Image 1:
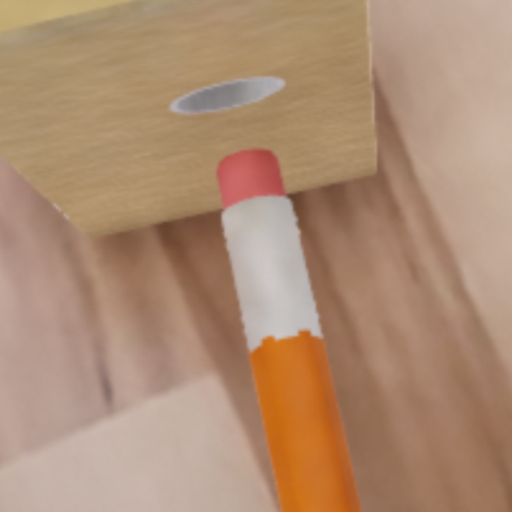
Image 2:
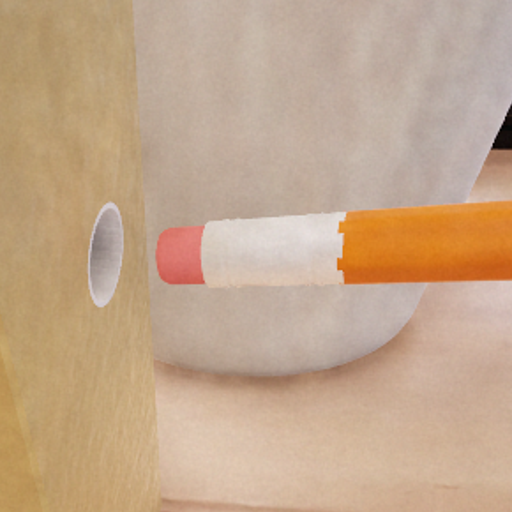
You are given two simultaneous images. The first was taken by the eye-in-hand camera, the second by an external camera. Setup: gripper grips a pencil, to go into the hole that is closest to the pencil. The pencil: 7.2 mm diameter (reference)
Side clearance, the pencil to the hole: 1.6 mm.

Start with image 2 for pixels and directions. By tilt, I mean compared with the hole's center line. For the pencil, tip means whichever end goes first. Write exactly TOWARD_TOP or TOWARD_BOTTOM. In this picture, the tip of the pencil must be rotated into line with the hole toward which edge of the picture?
TOWARD_TOP
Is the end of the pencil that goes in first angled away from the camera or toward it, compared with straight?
away
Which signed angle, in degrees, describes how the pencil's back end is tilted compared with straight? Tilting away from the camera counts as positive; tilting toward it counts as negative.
-6°
